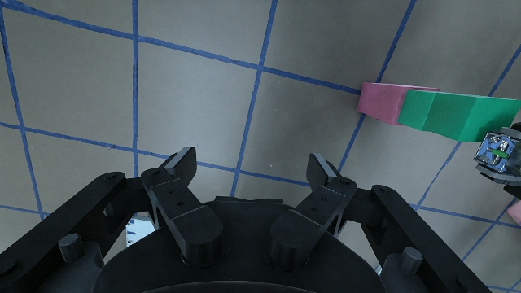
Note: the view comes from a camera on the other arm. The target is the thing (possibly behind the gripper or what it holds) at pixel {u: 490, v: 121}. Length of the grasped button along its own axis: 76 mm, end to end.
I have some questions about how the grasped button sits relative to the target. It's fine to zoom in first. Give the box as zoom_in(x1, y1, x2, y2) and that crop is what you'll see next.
zoom_in(391, 70, 521, 200)
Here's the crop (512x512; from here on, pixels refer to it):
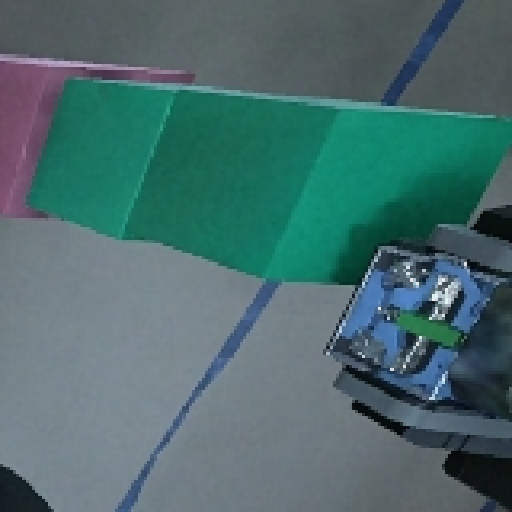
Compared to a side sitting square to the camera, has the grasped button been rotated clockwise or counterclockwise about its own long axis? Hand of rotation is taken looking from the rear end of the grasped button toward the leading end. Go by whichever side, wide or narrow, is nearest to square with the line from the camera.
counterclockwise
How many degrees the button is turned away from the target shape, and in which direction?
6° counterclockwise
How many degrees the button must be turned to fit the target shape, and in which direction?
6° clockwise
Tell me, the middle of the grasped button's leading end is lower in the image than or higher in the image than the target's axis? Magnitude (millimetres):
lower, 22.5 mm
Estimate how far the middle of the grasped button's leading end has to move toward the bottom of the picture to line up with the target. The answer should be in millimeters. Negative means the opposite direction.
-22.5
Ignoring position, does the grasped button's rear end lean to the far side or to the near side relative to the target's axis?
far side
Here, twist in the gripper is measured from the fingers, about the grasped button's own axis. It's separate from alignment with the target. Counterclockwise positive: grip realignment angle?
-7°
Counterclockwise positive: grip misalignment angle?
+7°
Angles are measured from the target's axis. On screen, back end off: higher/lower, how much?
Lower, 2°
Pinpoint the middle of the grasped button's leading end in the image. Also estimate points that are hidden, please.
[391, 297]
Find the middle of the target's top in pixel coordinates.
[390, 203]
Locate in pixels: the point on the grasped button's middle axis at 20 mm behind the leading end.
[489, 331]
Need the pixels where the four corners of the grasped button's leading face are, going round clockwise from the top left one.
[378, 239], [468, 231], [403, 350], [318, 358]
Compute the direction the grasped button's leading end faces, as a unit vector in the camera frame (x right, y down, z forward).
[-0.12, -0.42, 0.90]
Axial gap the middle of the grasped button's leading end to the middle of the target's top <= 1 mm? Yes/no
no
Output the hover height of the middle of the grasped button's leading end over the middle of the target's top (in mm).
10.6 mm
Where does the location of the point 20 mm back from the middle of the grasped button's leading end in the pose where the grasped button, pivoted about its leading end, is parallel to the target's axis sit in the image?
[483, 327]
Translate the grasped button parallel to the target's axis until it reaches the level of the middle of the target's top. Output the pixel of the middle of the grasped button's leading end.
[348, 283]
